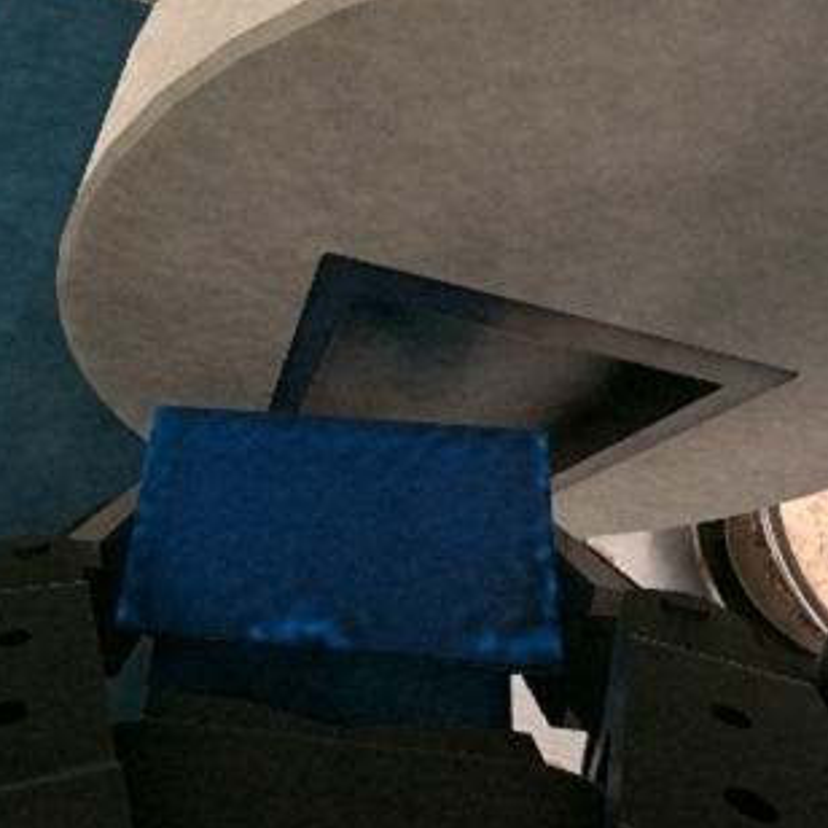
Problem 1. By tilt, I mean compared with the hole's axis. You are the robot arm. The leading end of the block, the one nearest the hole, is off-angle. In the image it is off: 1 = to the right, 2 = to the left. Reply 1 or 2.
2
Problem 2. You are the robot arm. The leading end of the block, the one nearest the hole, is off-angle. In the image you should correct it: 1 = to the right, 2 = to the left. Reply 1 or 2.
1
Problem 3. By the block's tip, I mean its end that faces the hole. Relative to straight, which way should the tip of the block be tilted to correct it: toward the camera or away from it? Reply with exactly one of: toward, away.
away
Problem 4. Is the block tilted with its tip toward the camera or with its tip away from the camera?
It's tilted 2° with its tip toward the camera.
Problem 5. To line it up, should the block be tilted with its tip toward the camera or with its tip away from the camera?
Tilt it 2° with its tip away from the camera.
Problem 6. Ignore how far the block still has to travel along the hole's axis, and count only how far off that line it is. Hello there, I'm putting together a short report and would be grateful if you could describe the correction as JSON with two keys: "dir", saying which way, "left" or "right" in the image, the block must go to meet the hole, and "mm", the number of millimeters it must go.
{"dir": "right", "mm": 23.5}
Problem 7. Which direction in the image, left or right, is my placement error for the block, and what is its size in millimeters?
Left, 23.5 mm
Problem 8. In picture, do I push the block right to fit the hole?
Yes
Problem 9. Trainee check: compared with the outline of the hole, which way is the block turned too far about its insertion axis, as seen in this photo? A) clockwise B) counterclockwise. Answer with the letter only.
B
